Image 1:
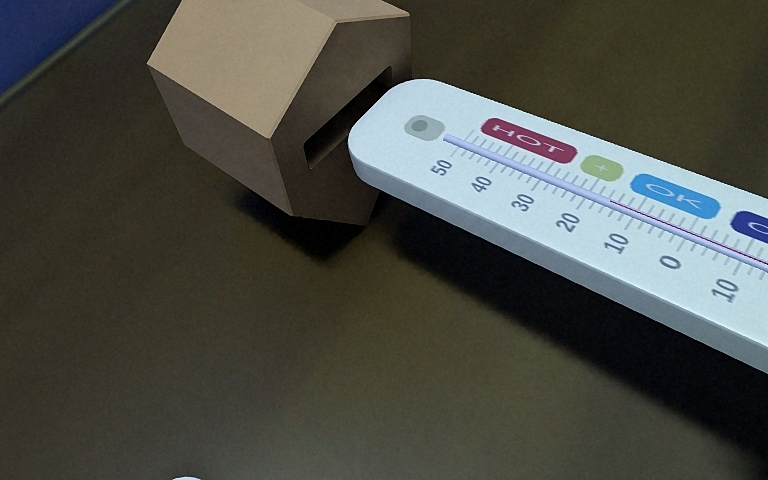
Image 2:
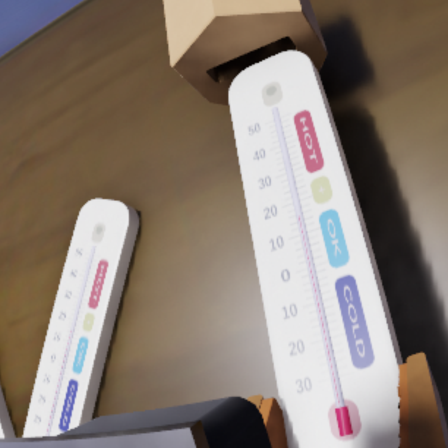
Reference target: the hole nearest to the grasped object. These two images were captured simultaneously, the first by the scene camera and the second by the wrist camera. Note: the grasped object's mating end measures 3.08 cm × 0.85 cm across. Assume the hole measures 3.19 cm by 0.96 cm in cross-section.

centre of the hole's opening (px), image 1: (350, 116)
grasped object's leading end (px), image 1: (373, 119)
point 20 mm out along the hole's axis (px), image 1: (417, 154)
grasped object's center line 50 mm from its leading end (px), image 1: (558, 195)
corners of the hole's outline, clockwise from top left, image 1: (302, 144), (391, 63), (393, 92), (309, 171)
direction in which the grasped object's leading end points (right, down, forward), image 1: [-0.78, -0.41, 0.47]
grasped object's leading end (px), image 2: (268, 66)
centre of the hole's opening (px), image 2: (251, 60)
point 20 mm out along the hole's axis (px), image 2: (262, 108)
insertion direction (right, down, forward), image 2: [-0.15, -0.83, 0.53]
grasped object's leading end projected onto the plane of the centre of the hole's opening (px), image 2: (266, 59)
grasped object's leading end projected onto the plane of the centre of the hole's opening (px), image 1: (364, 114)

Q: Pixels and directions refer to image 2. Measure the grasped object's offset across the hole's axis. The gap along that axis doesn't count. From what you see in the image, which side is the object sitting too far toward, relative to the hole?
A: The right

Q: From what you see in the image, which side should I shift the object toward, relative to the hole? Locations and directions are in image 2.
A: The left

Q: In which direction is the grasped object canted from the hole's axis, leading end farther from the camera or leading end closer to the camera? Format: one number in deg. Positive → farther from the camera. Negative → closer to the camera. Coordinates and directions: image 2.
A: 7

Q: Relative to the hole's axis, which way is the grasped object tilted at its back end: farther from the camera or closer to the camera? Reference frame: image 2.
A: closer

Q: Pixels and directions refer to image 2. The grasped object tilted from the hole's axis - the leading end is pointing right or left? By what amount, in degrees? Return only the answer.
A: 0°

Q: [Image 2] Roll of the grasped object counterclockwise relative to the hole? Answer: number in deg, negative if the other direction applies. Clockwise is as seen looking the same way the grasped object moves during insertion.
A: 0

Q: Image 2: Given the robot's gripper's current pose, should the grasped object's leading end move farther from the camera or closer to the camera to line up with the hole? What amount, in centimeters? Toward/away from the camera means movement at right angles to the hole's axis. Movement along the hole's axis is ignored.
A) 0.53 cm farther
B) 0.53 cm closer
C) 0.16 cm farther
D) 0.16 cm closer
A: D

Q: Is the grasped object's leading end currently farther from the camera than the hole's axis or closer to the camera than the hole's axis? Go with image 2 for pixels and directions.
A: farther
